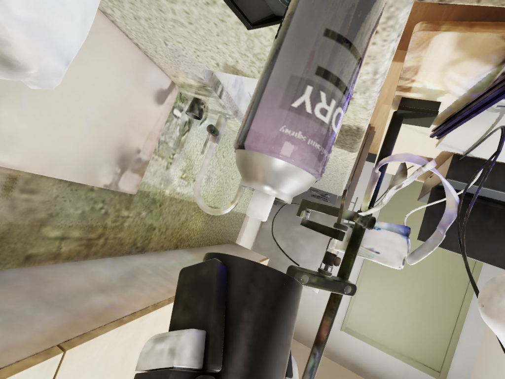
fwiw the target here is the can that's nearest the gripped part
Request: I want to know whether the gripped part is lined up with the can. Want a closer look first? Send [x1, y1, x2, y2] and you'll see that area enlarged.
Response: [150, 140, 380, 370]
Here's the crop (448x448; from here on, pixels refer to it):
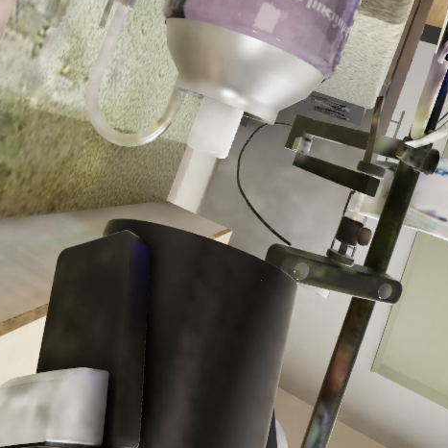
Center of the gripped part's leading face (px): (199, 256)
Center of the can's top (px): (205, 152)
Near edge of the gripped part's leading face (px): (208, 236)
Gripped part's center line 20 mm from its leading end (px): (174, 338)
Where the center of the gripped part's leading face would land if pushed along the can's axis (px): (233, 164)
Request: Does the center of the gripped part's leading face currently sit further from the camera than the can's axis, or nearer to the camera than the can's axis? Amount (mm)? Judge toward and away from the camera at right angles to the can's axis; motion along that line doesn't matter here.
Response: Hard to tell from this view: probably between 13.0 mm nearer and 6.0 mm further. I'd look again from closer, or from another side.
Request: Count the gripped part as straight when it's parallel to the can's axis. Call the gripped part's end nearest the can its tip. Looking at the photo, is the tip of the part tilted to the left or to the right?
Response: To the left.
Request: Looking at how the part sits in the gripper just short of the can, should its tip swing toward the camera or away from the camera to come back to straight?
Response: Its tip should swing 24° toward the camera.
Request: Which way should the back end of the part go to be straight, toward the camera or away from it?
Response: Away from the camera, by 24°.
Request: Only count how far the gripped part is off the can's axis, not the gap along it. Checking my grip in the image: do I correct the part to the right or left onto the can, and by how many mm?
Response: Left, 8.4 mm
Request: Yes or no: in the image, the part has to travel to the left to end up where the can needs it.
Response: Yes
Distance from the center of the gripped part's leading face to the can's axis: 10.7 mm
